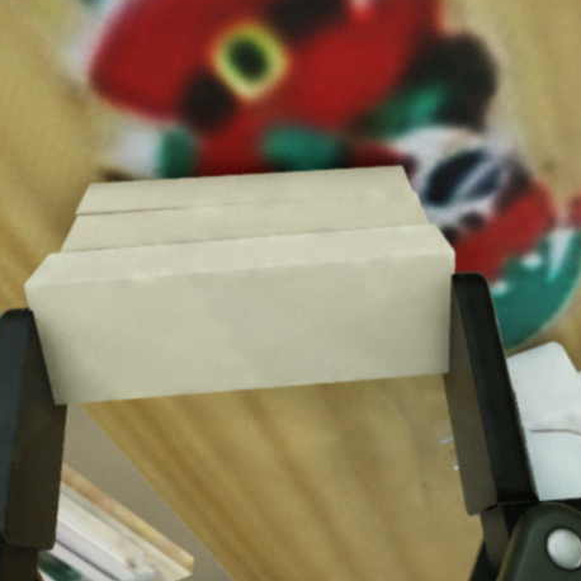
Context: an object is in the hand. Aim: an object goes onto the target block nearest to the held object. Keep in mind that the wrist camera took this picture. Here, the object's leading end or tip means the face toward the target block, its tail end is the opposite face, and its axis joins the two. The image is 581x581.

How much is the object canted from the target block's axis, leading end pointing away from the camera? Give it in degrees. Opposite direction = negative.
11.6

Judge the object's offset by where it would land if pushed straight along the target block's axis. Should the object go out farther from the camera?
Yes

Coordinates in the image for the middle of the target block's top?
(250, 285)

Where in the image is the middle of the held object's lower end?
(249, 295)

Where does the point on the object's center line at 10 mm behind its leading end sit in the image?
(247, 320)

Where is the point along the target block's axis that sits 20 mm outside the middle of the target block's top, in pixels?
(247, 352)

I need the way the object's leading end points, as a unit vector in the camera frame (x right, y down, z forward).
[-0.04, -0.32, 0.95]

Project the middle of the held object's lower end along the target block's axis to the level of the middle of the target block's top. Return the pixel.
(249, 276)

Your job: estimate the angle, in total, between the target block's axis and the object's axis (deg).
11.6
